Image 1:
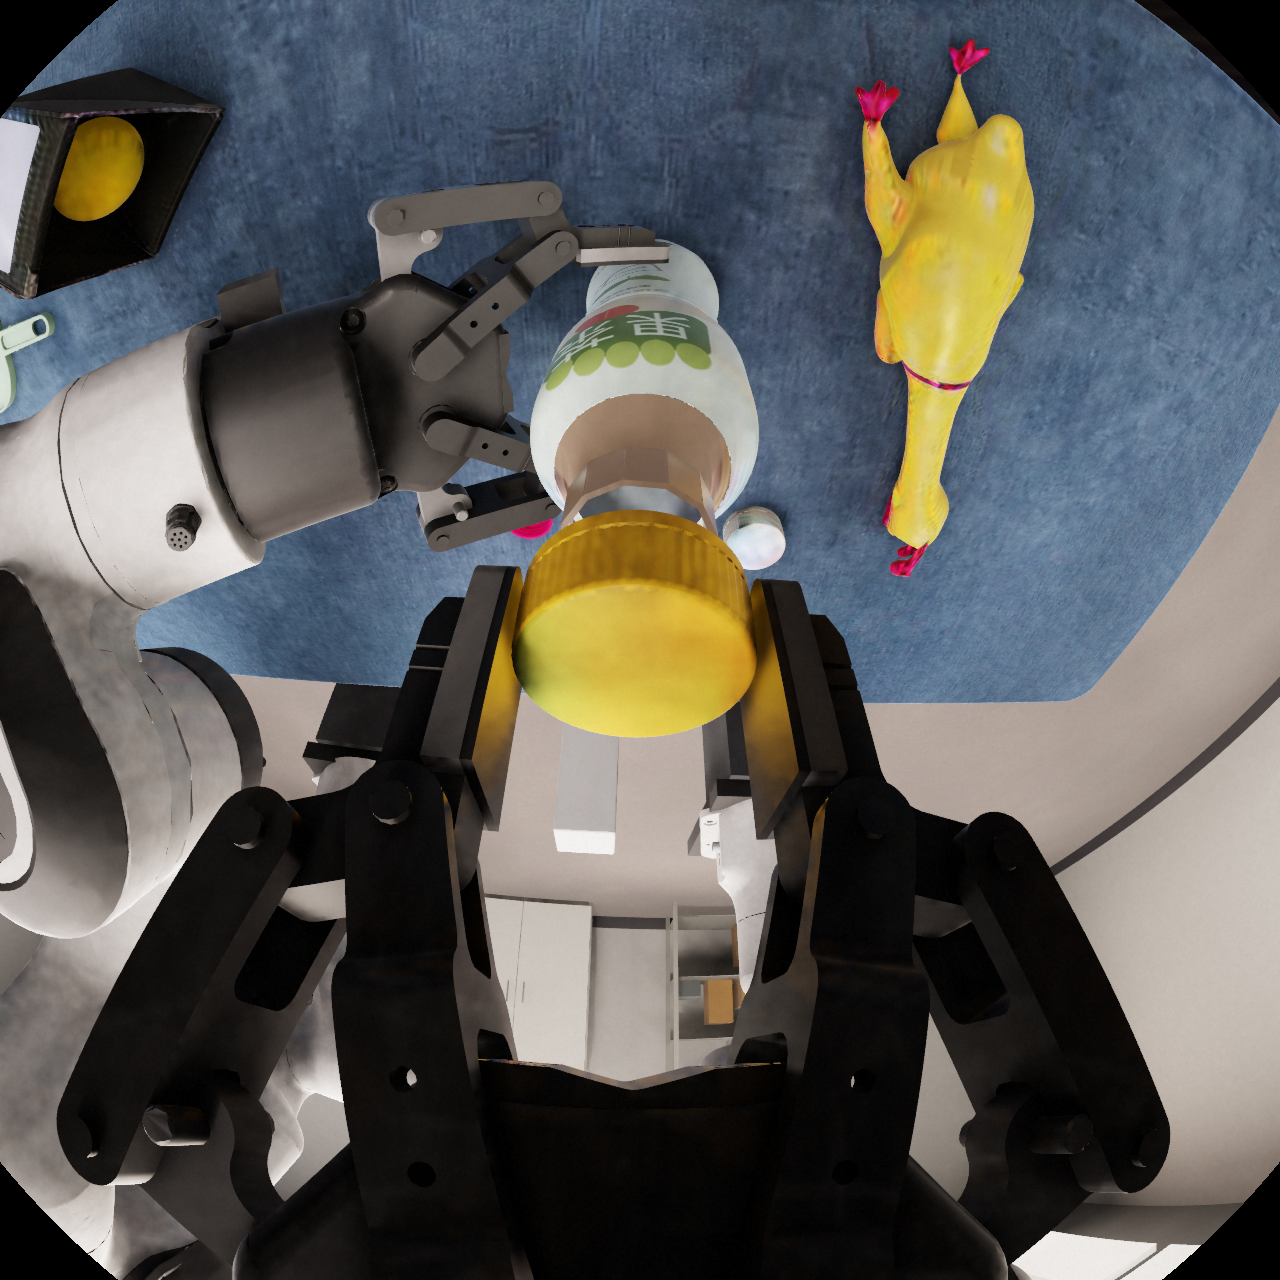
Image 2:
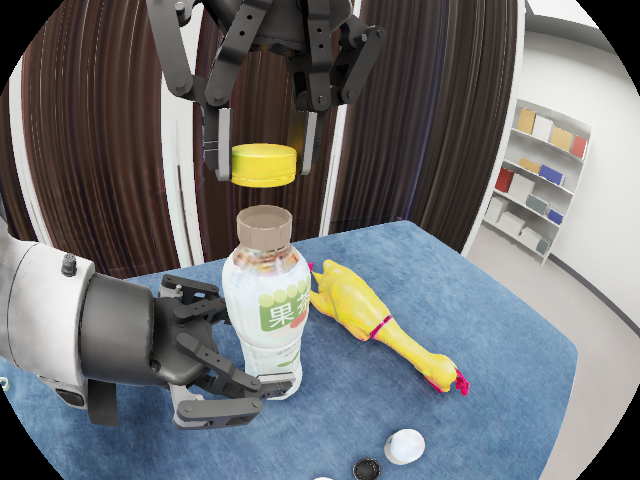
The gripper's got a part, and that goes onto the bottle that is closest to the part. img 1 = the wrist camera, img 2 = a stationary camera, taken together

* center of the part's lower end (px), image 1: (635, 599)
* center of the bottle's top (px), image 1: (638, 546)
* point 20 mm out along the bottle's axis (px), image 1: (636, 614)
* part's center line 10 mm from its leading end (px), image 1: (634, 642)
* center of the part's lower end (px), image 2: (261, 176)
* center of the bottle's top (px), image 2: (264, 216)
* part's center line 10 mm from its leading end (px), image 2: (261, 160)
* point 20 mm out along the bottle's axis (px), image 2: (265, 184)
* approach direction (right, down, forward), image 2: [-0.12, 0.85, 0.51]
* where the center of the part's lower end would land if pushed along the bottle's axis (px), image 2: (260, 211)
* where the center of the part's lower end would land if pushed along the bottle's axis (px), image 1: (637, 522)
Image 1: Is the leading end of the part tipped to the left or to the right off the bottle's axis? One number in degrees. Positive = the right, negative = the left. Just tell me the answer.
0
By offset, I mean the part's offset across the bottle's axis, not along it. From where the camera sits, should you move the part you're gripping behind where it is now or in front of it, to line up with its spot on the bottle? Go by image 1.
Behind
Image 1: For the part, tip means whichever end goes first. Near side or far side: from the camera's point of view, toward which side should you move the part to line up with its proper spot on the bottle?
Far side
